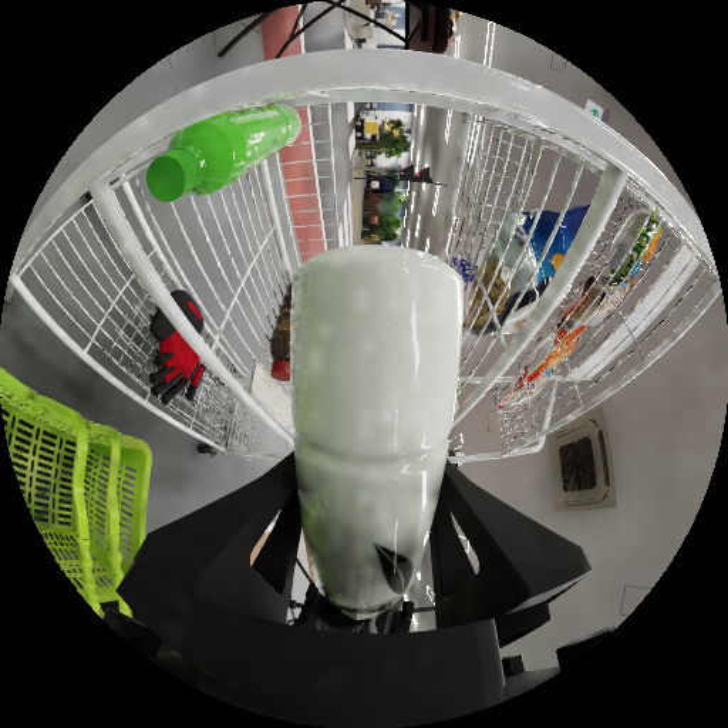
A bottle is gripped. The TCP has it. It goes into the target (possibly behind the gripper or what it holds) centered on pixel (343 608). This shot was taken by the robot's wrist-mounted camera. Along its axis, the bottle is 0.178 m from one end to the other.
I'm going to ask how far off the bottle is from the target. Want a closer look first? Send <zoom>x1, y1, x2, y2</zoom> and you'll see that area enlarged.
<zoom>240, 480, 430, 670</zoom>
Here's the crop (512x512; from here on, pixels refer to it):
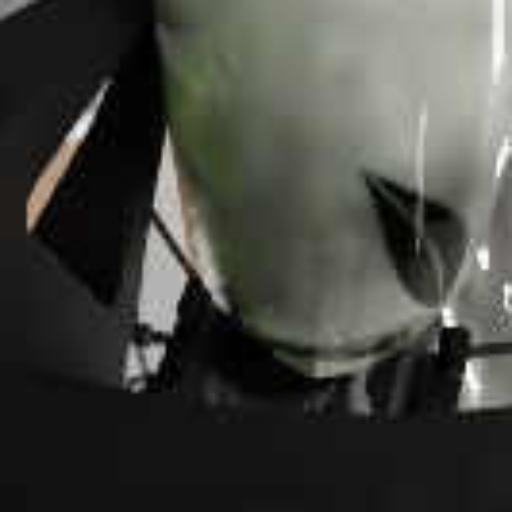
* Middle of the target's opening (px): x=279, y=346
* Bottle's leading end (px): x=325, y=331
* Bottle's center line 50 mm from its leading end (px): x=333, y=217
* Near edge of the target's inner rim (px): x=276, y=394
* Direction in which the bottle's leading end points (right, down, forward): [-0.04, 0.99, 0.16]
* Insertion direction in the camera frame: [-0.04, 1.00, 0.08]
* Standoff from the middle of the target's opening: 0.0069 m
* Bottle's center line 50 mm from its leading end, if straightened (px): x=334, y=202
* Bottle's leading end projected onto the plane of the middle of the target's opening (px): x=325, y=344

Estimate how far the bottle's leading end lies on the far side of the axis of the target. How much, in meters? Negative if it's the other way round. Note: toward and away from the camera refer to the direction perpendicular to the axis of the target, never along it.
0.0010

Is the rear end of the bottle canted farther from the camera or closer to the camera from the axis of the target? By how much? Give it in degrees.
Closer, 4 deg

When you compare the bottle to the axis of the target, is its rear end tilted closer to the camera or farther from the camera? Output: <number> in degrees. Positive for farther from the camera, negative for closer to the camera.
-4

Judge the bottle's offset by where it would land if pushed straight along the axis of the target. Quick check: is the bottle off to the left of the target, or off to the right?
It's off to the right.

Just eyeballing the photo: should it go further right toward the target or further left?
It should go further left.

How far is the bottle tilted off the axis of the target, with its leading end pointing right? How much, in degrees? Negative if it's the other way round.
0
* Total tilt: 4 deg
